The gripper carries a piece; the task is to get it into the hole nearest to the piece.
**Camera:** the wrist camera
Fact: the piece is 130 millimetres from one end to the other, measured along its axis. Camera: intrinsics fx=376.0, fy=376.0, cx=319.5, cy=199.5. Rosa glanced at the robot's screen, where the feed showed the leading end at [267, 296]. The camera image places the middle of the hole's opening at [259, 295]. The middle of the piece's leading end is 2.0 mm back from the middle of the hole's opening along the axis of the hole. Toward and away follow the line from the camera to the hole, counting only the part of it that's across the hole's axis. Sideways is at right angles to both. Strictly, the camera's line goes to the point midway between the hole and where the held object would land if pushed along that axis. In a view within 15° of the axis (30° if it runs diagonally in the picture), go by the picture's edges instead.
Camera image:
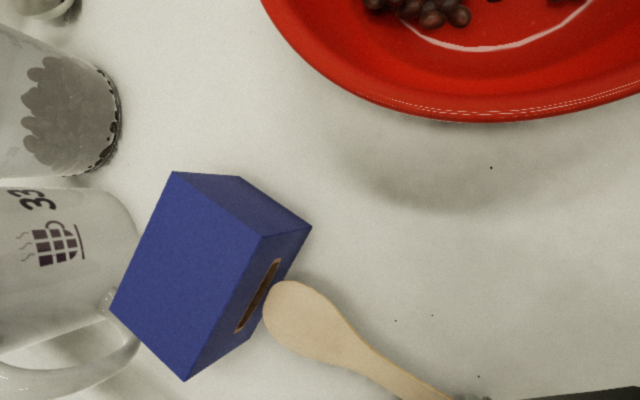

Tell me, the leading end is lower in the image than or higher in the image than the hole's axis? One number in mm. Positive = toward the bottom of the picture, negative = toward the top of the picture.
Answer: -1.7
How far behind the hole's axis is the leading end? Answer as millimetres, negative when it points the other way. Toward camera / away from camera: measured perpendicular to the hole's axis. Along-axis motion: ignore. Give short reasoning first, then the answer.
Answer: Leading end at [267, 296], hole at [259, 295]
Gap along the axis ≈ 2.0 mm
Pushed straight in, it lands at [263, 293]
Its miss has a component of 2.7 px away from the viewer
Scale that way ≈ 0.65 px/mm
Offset = 2.7 / 0.65 = 4.2 mm
=> +4.2
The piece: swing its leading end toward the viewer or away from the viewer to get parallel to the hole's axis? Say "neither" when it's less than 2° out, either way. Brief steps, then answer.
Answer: If it were straight, the piece would be seen about 74° from end-on
It's seen about 71° from end-on
Its tail end leans 74 - 71 = 3° toward the viewer, so its leading end points away from the viewer
=> Toward
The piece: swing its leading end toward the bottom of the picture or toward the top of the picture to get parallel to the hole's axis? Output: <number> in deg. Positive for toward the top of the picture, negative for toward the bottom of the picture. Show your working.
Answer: Leading end at [267, 296]
50 mm back along its center line: [365, 359]
If it were straight, that would be at [359, 369]
The difference has a component of 11.4 px toward the top of the picture
At about 2.57 px/mm, that's 11.4 / 2.57 = 4.4 mm
Its tail end leans asin(4.4 / 50) = 5° that way, so its leading end points toward the bottom of the picture
=> +5
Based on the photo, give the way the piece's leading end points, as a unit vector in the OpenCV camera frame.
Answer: [-0.84, -0.43, 0.33]
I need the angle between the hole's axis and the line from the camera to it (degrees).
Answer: 73
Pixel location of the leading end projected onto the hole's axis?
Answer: [262, 297]
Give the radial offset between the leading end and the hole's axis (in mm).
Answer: 4.5
